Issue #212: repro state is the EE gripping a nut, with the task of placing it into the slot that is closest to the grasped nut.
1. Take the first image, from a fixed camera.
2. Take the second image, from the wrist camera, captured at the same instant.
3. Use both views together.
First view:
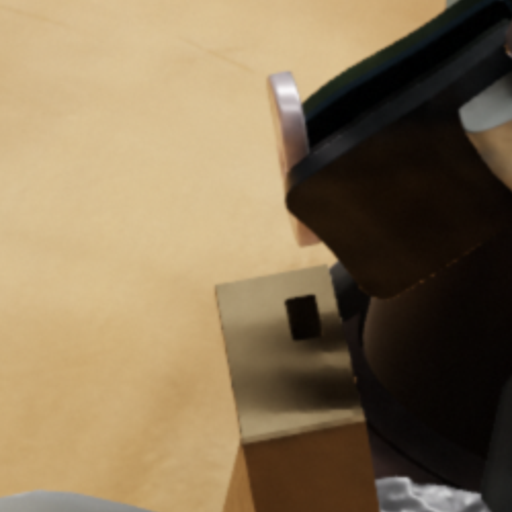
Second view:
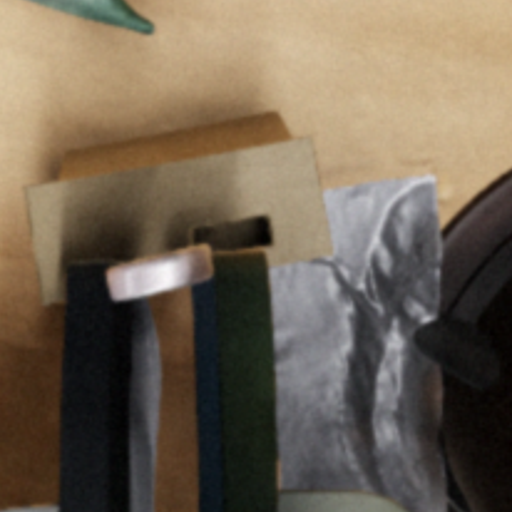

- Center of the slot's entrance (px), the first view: (304,317)
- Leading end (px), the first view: (307,238)
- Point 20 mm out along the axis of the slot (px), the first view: (282,192)
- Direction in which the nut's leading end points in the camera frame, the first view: [0.11, 0.85, 0.51]
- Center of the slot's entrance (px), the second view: (231,237)
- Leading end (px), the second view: (171,265)
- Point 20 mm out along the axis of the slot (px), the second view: (229,238)
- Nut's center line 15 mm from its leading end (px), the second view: (162,271)
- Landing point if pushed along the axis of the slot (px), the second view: (179,261)
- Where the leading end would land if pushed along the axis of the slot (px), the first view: (324,342)
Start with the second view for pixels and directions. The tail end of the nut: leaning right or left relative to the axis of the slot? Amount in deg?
0 degrees
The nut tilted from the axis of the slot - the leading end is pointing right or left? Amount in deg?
0 degrees
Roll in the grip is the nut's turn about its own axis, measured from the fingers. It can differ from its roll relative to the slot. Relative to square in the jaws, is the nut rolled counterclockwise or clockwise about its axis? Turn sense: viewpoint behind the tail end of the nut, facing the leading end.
Counterclockwise
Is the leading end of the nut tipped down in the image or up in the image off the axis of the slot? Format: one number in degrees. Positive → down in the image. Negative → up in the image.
0
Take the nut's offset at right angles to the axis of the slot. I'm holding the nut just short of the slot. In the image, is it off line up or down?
down
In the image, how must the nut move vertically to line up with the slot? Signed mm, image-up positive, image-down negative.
+3.1 mm
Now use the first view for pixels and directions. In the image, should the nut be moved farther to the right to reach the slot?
No
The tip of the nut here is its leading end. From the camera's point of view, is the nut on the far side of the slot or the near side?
The near side
